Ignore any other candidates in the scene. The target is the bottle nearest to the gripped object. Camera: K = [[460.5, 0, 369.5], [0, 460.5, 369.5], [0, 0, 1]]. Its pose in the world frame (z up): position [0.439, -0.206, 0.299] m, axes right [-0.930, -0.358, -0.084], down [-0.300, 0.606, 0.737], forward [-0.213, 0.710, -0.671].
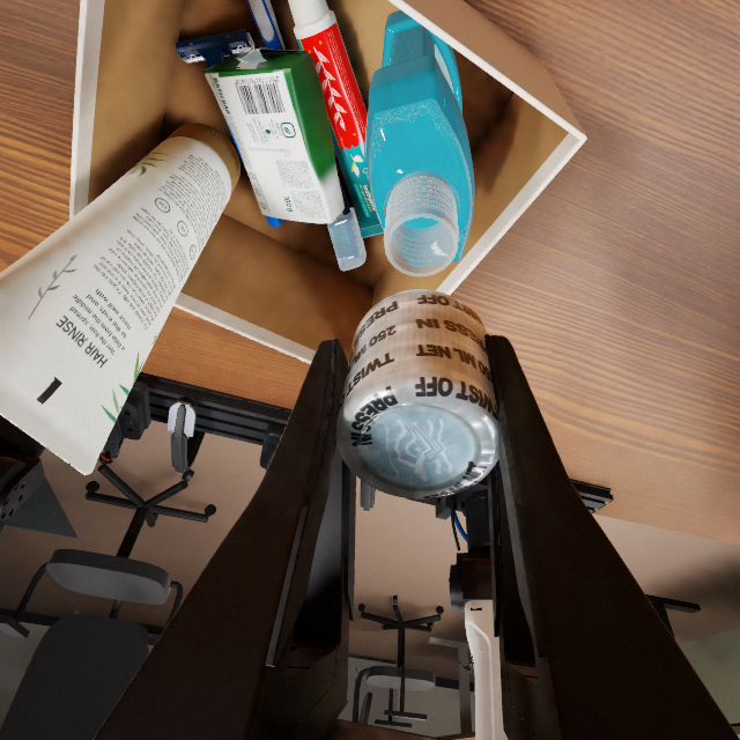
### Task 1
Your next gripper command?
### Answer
Swing the gripped object's back end 11° away from the viewer, pivoting on its leading end. Move the gripped object 3 mm away from the viewer. Then slide it straight on.
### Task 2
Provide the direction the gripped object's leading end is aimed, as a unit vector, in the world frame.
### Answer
[-0.09, 0.18, -0.98]
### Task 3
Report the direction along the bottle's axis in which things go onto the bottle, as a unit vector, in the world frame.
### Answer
[0.00, 0.00, -1.00]
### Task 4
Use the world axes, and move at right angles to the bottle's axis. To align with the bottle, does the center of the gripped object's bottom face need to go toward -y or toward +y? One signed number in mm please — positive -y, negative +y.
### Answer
-3
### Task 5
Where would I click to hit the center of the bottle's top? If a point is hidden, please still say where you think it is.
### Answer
(420, 246)
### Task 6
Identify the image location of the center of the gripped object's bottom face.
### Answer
(419, 343)
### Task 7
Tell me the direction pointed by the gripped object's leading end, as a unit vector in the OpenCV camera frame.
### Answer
[0.10, -0.59, 0.80]
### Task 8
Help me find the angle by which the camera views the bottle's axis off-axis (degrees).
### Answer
33
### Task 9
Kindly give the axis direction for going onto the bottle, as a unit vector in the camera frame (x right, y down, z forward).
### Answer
[0.08, -0.74, 0.67]
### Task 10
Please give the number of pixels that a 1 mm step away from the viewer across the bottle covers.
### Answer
2.7
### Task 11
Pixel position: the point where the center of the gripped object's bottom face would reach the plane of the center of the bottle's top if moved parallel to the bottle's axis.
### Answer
(421, 238)
